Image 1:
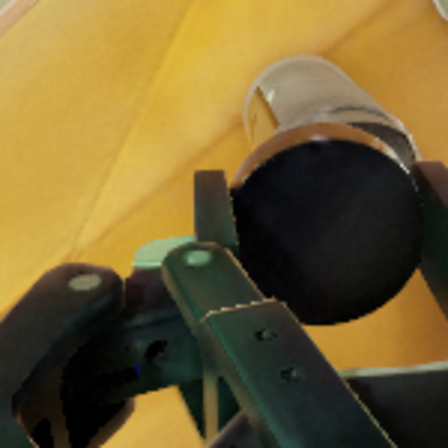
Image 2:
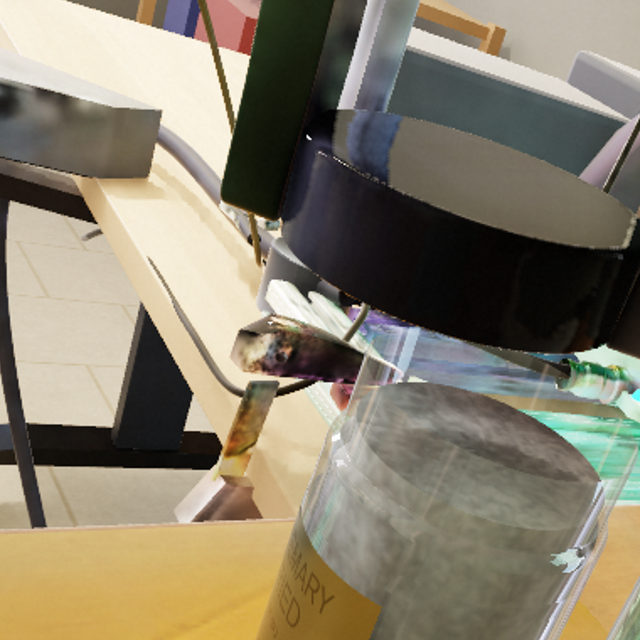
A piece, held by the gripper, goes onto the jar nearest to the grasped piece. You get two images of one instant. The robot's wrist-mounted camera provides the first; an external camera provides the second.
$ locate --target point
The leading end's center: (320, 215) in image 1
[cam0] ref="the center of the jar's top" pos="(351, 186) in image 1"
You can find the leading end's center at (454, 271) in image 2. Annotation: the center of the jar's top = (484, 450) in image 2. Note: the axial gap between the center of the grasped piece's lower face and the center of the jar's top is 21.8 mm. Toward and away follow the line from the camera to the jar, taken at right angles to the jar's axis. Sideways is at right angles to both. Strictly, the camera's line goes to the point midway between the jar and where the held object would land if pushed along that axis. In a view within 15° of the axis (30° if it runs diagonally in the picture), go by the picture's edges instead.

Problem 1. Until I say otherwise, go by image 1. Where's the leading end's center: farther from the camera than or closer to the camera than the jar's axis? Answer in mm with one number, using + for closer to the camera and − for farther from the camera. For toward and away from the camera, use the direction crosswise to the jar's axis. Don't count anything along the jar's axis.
+7.3
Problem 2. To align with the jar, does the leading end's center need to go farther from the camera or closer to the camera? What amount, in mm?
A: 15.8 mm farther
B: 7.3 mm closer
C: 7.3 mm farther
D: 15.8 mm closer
C
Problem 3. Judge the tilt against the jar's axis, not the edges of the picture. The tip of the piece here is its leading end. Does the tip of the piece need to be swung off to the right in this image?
No.
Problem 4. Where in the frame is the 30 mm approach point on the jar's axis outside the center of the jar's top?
(381, 231)
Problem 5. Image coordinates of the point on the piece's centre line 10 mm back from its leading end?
(325, 233)
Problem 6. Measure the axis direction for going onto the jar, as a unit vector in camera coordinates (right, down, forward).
[-0.05, -0.32, 0.94]
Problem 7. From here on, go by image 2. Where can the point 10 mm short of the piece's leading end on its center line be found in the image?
(477, 197)
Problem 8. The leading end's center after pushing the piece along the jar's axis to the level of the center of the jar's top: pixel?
(401, 414)
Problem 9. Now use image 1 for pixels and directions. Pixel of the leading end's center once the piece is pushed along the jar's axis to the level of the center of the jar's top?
(304, 184)
